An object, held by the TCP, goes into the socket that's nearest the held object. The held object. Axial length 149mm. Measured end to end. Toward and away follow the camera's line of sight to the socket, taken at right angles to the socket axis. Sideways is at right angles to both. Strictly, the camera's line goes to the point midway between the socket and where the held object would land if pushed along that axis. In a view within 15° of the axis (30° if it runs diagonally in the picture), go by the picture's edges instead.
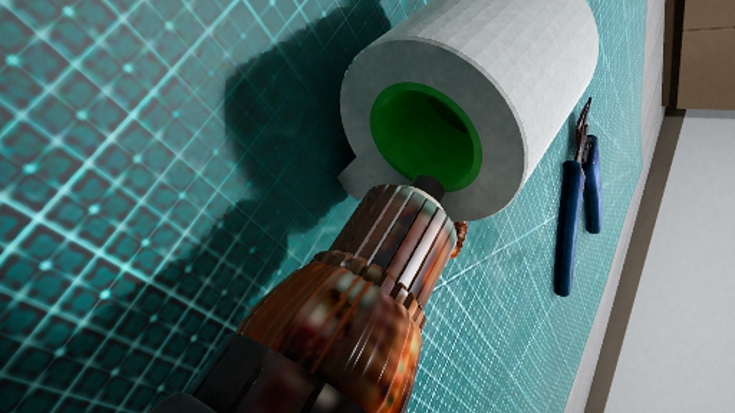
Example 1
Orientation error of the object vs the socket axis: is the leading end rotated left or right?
Left
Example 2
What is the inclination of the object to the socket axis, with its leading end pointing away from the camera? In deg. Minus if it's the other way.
-5
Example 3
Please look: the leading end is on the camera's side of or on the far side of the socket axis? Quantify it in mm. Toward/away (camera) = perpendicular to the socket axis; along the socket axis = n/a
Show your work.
Leading end at (430, 185), socket at (422, 141)
Gap along the axis ≈ 1.2 mm
Pushed straight in, it lands at (433, 182)
Its miss has a component of 23.1 px away from the camera
Scale that way ≈ 3.55 px/mm
Offset = 23.1 / 3.55 = 6.5 mm
Answer: 6.5 mm to the far side
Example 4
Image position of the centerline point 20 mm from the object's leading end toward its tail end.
(382, 265)
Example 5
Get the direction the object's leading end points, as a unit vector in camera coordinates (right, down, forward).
[0.49, -0.73, 0.48]
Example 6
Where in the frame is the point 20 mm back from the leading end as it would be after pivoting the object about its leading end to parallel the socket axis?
(373, 253)
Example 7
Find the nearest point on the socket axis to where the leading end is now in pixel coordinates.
(419, 145)
